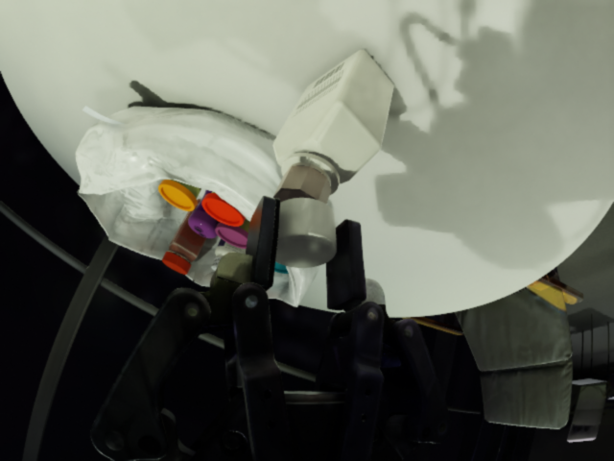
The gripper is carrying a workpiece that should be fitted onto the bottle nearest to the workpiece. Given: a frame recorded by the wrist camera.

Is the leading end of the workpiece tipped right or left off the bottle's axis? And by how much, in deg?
Left, 16.9 deg
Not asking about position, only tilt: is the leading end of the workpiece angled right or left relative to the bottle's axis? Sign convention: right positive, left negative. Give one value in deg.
-16.9
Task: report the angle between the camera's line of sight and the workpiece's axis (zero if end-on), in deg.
53.6 deg
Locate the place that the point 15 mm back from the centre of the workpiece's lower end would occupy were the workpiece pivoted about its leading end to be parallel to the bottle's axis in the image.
(291, 247)
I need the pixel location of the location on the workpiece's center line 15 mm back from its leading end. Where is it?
(301, 247)
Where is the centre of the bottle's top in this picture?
(297, 205)
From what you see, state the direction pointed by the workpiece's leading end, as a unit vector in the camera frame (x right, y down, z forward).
[-0.01, -0.83, 0.56]
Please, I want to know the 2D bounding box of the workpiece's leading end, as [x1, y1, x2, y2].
[269, 197, 334, 237]
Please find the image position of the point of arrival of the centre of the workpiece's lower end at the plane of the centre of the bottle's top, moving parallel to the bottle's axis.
(306, 208)
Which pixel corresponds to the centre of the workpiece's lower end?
(302, 219)
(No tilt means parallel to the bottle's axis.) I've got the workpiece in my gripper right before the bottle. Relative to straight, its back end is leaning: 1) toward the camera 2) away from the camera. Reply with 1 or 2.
1
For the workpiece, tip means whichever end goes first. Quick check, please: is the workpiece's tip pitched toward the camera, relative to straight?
No
